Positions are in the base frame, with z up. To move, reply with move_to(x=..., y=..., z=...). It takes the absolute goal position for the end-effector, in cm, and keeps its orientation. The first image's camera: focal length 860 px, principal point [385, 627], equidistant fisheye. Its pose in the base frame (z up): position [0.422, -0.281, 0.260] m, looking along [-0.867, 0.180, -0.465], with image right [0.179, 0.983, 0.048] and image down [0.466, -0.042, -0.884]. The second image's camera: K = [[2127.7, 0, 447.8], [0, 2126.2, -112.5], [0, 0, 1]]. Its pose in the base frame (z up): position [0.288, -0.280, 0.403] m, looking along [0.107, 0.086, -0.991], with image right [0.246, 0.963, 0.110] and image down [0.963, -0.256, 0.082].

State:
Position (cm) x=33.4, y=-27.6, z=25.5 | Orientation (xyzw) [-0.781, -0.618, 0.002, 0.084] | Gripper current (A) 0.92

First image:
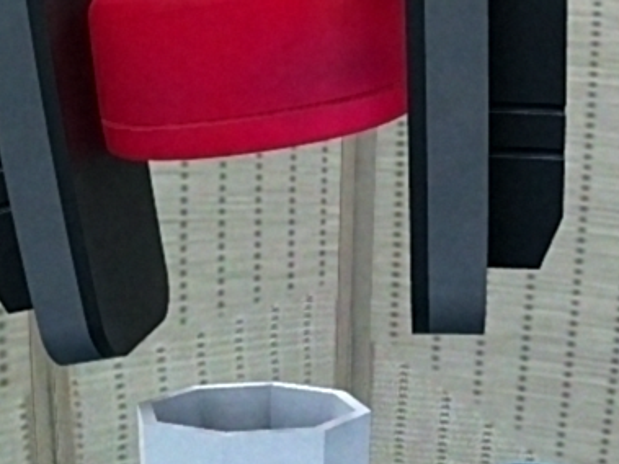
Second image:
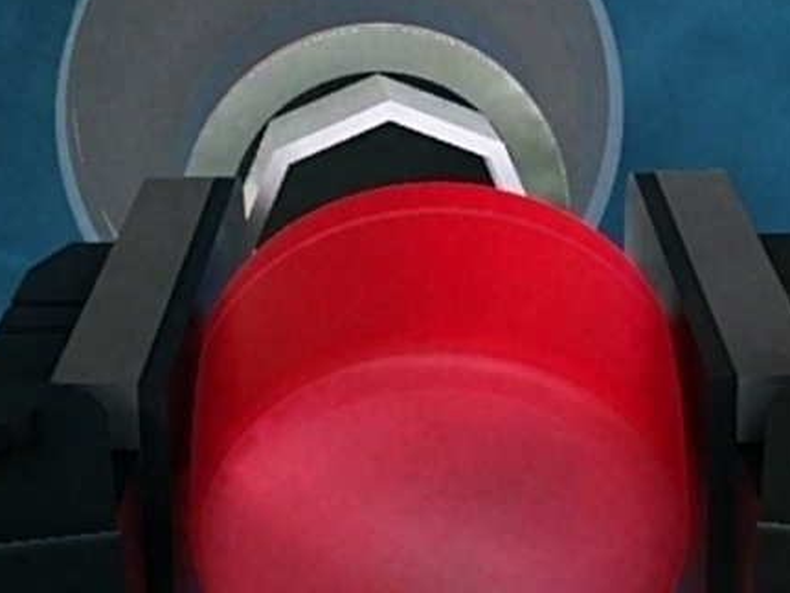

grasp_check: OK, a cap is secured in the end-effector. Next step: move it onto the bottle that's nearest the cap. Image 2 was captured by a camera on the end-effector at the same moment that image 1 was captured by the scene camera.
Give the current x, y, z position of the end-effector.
x=33.4, y=-27.6, z=25.5

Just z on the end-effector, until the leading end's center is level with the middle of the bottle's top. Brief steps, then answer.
Now at x=33.4, y=-27.6, z=25.5
Move by x=0.0, y=0.0, z=-3.0
x: 33.4 + 0.0 = 33.4
y: -27.6 + 0.0 = -27.6
z: 25.5 - 3.0 = 22.5
So: move_to(x=33.4, y=-27.6, z=22.5)

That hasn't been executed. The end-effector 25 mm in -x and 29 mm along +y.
move_to(x=30.9, y=-24.7, z=25.5)
